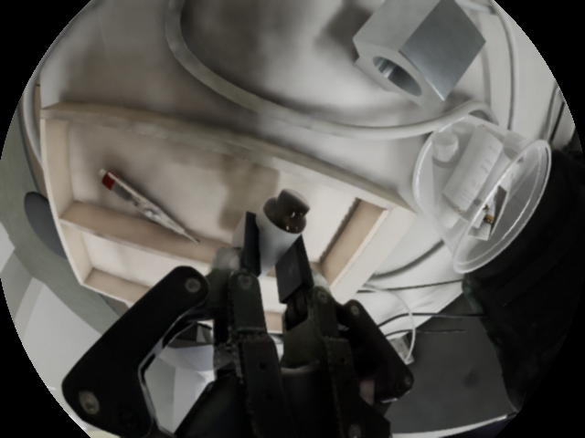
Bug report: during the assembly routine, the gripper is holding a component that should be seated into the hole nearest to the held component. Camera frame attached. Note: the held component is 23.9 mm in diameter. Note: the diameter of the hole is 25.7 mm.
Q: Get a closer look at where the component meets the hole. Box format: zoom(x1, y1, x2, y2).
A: zoom(160, 0, 520, 360)
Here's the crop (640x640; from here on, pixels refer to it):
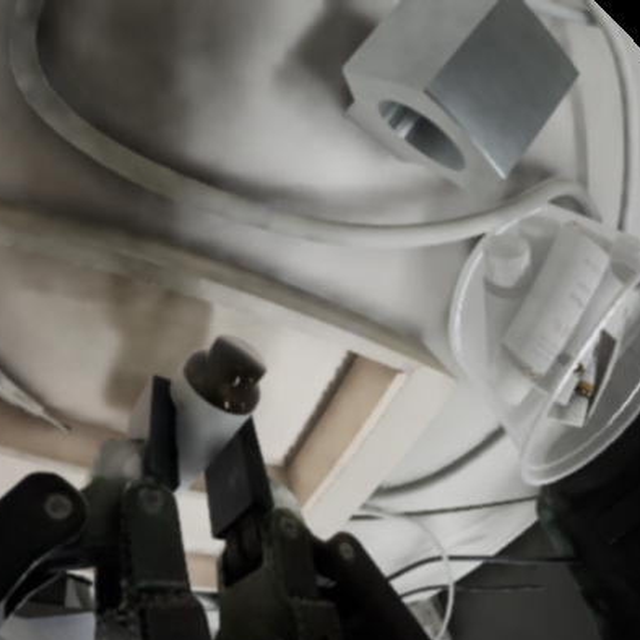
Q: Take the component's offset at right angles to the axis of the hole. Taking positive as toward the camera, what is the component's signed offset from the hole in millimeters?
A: +6 mm
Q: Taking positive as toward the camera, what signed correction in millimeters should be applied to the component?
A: -6 mm
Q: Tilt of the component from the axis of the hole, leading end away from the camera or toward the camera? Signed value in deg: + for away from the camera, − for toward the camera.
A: 1
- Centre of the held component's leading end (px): [242, 354]
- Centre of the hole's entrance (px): [421, 135]
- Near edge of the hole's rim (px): [432, 122]
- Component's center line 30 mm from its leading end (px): [189, 426]
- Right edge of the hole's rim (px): [462, 170]
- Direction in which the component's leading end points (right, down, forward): [0.52, -0.70, -0.49]
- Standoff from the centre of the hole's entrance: 73 mm
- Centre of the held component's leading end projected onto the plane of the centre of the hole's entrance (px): [419, 124]
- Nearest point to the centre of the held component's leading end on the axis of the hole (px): [253, 350]
